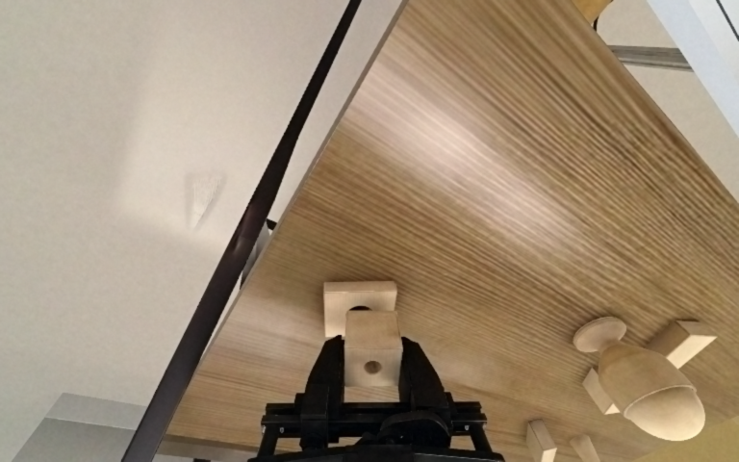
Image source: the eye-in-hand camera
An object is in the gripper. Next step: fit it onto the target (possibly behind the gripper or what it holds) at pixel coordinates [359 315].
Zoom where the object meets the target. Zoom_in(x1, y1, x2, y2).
zoom_in(300, 230, 470, 400)
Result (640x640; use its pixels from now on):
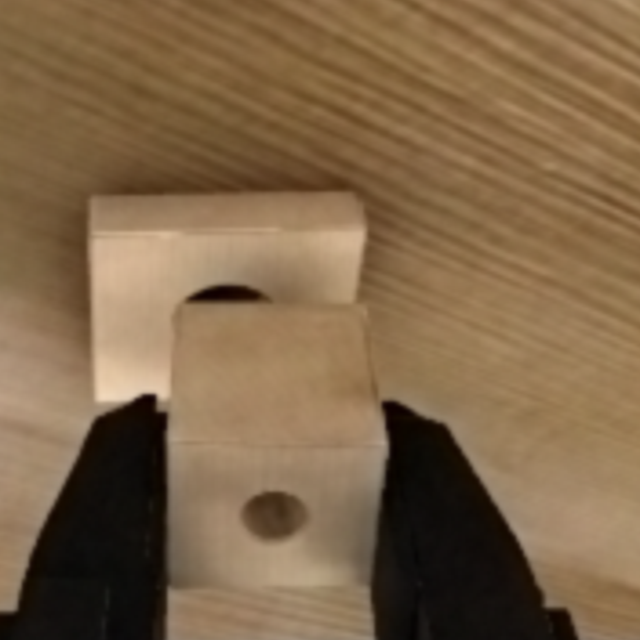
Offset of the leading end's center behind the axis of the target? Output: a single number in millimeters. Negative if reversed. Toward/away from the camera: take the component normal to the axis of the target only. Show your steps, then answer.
Leading end at (268, 370), target at (224, 320)
Gap along the axis ≈ 11.2 mm
Pushed straight on, it lands at (261, 318)
Its miss has a component of 2.3 px away from the viewer
Scale that way ≈ 3.82 px/mm
Offset = 2.3 / 3.82 = 0.6 mm
Answer: 0.6
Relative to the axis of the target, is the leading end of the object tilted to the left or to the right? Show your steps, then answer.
Leading end at (268, 370)
20 mm back along its center line: (271, 466)
If it were straight, that would be at (281, 479)
The difference has a component of 8.3 px to the left
At about 6.64 px/mm, that's 8.3 / 6.64 = 1.3 mm
Its back end leans asin(1.3 / 20) = 4° that way, so its leading end points to the right
Answer: Right
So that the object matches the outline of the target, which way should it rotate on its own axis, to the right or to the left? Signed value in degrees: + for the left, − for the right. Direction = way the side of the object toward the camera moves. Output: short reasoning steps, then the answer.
Across its leading end, its midline runs from (175, 370) to (360, 371)
Matched to the target, that would run from (175, 369) to (360, 372)
So it's rolled about 1° to the left
Answer: -1
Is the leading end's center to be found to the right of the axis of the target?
Yes
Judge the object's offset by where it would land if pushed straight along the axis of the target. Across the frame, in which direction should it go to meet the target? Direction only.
left
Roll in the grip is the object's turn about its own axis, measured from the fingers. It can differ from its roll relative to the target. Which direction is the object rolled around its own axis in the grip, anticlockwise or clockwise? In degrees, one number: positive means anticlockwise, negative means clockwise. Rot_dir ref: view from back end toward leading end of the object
0
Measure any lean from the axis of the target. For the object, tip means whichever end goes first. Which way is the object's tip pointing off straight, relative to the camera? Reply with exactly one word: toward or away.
away
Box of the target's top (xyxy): [86, 227, 369, 404]
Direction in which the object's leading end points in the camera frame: [-0.02, -0.42, 0.91]
